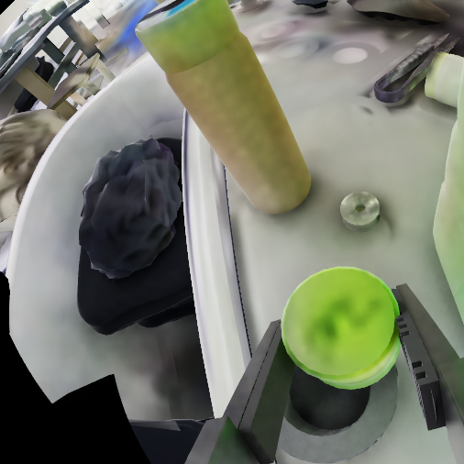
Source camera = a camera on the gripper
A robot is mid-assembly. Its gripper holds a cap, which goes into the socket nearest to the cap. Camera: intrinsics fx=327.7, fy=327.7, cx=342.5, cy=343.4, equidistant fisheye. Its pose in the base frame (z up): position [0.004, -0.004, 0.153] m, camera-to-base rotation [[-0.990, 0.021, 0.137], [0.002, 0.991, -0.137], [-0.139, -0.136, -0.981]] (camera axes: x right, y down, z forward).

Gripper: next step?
Tilt the cap's tail end 3° to the right and 3° toward the bottom of the picture, pivoting on its leading end. Move the cap 12.0 mm to the left and 17.6 mm toward the bottom of the picture. Then slide it straight in.
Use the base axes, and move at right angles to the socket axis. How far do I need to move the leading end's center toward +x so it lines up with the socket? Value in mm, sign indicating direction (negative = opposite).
12.1
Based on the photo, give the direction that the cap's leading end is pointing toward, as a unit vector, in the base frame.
[-0.05, 0.05, -1.00]
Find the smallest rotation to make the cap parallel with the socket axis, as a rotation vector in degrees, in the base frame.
[-3, -3, 0]
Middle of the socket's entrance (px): [320, 387]
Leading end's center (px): [350, 339]
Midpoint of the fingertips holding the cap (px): [342, 319]
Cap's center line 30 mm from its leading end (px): [332, 318]
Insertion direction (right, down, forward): [0.14, 0.14, 0.98]
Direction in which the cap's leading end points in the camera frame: [0.19, 0.19, 0.96]
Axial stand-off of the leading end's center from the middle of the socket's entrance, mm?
Can't tell exactly when looking along the axis: roughly 0 to 9 mm. A side view would settle it.
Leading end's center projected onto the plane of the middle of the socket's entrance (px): [351, 340]
